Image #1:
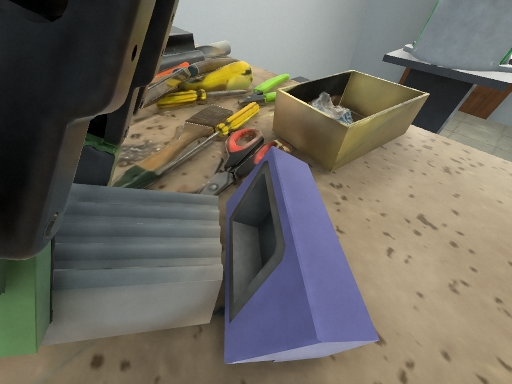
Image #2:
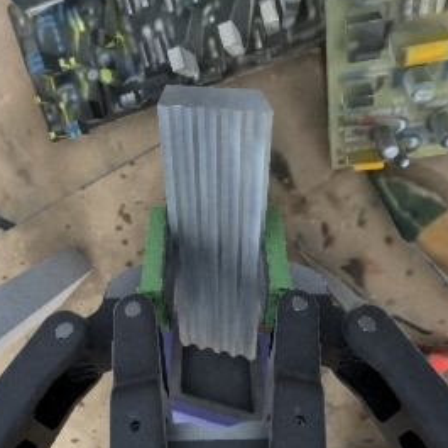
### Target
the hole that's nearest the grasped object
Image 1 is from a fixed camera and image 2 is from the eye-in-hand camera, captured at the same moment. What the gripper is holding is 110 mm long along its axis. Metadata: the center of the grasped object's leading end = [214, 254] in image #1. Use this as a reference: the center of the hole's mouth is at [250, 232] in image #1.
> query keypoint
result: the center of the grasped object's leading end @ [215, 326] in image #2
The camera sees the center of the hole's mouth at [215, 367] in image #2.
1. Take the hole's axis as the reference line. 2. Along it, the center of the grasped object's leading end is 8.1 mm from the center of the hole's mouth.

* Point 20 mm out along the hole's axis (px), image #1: [201, 219]
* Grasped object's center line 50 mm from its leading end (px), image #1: [56, 257]
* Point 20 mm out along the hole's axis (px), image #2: [215, 350]
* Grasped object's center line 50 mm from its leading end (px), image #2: [214, 244]
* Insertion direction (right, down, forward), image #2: [-0.02, 0.71, 0.71]
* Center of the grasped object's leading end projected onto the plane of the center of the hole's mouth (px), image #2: [215, 333]
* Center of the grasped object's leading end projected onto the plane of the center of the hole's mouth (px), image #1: [231, 258]
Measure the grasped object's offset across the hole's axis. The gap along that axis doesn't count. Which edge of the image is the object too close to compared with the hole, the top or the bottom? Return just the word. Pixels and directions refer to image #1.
bottom
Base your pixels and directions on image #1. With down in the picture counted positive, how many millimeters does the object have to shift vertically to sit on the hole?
-11 mm
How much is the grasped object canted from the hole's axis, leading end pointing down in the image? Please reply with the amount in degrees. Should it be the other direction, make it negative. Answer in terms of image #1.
-11.5
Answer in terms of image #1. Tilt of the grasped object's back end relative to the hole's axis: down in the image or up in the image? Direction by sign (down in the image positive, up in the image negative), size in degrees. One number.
11.5
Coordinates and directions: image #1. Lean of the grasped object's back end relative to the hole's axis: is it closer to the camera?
No
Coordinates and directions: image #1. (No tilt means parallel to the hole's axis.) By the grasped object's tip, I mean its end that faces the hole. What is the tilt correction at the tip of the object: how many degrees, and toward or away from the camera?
9.5° away from the camera
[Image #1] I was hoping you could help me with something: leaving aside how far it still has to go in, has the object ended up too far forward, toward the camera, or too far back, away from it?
back
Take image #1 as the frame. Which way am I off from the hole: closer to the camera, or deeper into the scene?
Deeper into the scene.
